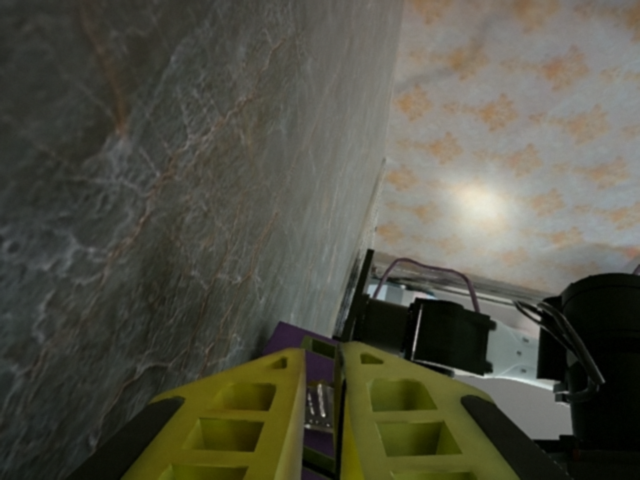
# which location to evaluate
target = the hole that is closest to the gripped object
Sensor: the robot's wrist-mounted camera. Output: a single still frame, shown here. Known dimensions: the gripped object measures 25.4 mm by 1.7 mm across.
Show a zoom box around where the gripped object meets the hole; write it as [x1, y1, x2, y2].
[210, 270, 420, 480]
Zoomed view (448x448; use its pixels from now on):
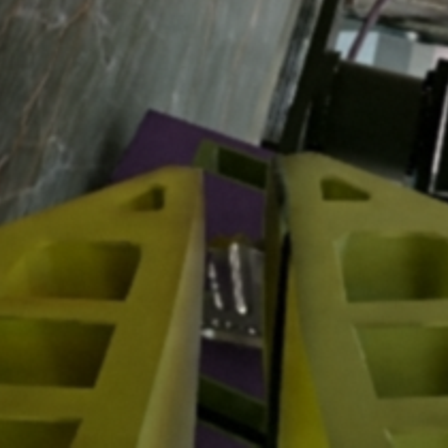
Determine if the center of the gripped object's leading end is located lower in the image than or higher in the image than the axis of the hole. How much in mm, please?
7.7 mm higher
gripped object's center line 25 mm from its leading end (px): [243, 301]
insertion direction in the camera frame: [0.02, 0.69, 0.73]
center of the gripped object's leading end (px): [246, 342]
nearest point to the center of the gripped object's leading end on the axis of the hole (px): [198, 395]
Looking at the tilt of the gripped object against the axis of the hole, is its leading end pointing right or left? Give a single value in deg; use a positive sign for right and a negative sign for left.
1
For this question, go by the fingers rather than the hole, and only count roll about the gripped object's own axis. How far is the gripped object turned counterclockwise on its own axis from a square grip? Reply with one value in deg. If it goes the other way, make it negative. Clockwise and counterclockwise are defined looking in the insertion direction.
-10
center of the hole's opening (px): [198, 397]
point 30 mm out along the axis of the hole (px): [186, 340]
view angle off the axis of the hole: 13°
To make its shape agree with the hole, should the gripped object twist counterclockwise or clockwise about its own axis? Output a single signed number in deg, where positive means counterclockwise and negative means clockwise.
-12
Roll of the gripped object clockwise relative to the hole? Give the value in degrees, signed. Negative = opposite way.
-12
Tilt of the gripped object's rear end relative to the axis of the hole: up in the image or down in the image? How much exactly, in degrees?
4° down
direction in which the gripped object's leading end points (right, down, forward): [0.03, 0.64, 0.77]
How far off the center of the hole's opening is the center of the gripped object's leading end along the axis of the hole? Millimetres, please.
Can't tell exactly from nearly end-on: probably 0 to 8 mm. A look from the side would settle it.
